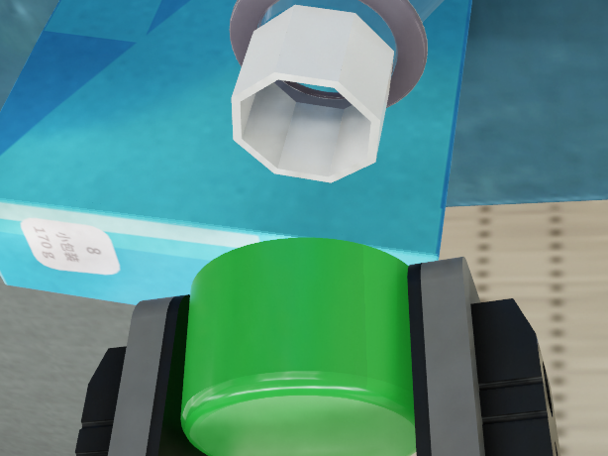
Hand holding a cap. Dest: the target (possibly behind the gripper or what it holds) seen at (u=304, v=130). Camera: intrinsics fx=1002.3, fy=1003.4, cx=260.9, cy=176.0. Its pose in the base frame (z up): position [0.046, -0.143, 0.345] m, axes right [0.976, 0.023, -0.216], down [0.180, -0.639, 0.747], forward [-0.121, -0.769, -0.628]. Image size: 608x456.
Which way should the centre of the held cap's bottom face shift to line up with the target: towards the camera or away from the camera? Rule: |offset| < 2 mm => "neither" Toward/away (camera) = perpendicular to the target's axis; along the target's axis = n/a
Away

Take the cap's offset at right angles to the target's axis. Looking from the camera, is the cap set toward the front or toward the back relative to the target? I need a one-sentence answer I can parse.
It is set toward the front.

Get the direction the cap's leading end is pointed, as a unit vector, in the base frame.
[-0.19, 0.08, -0.98]

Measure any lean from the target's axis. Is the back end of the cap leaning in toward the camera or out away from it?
away

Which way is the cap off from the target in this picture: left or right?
right

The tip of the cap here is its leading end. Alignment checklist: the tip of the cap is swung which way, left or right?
left

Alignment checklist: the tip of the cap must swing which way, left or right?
right

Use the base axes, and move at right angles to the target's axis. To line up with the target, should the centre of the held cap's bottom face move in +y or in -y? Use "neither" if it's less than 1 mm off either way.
-y

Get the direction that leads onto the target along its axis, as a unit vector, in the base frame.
[0.00, 0.00, -1.00]

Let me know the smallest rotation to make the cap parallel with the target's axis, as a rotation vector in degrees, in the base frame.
[-5, -11, 0]
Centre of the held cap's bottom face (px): (306, 298)
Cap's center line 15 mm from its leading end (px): (306, 407)
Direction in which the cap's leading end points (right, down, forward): [0.03, -0.82, 0.57]

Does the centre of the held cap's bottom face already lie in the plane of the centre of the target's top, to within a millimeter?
No
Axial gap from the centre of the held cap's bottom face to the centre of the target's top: 34.7 mm
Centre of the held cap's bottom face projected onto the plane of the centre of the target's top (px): (349, 111)
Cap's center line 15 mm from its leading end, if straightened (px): (283, 400)
